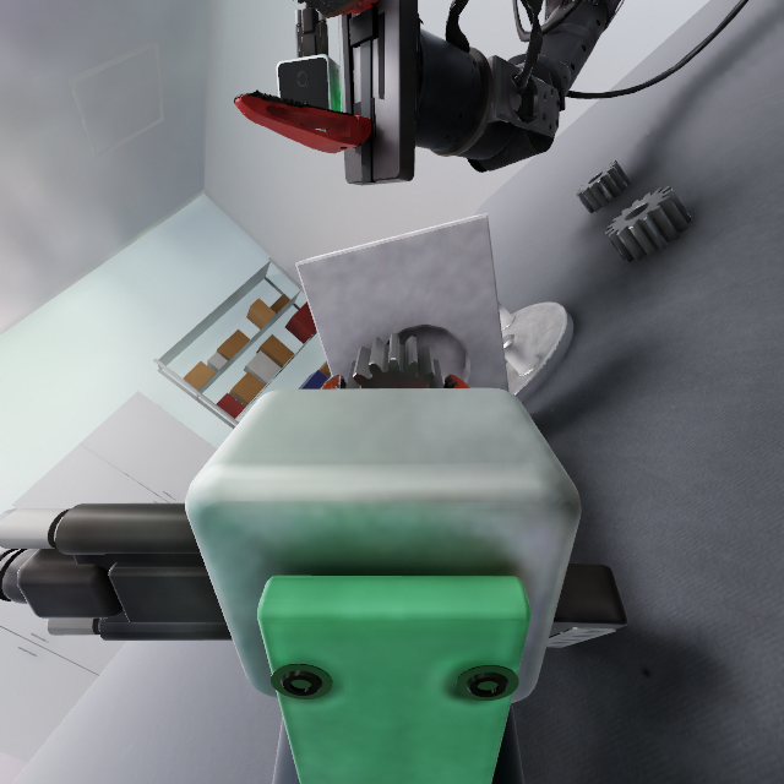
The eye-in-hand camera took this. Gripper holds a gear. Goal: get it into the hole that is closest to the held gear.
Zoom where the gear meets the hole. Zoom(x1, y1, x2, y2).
zoom(240, 310, 510, 580)
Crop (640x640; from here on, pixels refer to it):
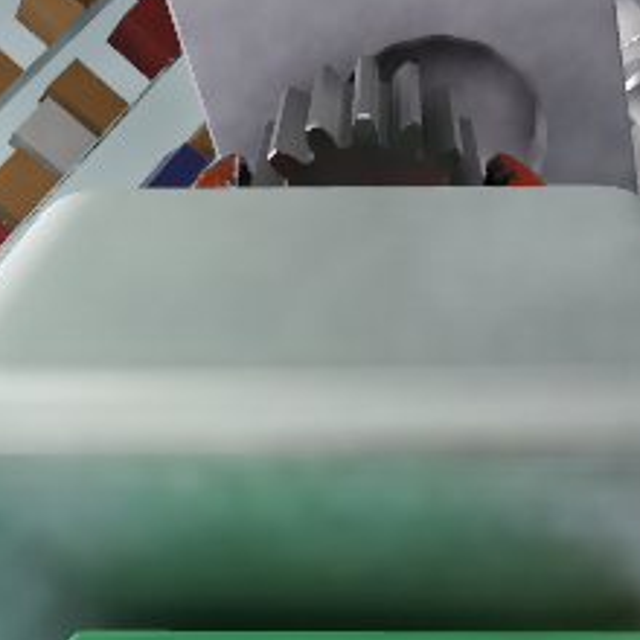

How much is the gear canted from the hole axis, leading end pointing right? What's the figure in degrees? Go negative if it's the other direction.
-1

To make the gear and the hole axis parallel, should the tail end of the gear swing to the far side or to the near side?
Near side
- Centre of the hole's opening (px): (436, 142)
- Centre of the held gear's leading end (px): (369, 153)
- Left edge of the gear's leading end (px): (263, 154)
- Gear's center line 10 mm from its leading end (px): (368, 179)
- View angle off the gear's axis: 29°
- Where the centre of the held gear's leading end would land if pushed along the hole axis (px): (370, 138)
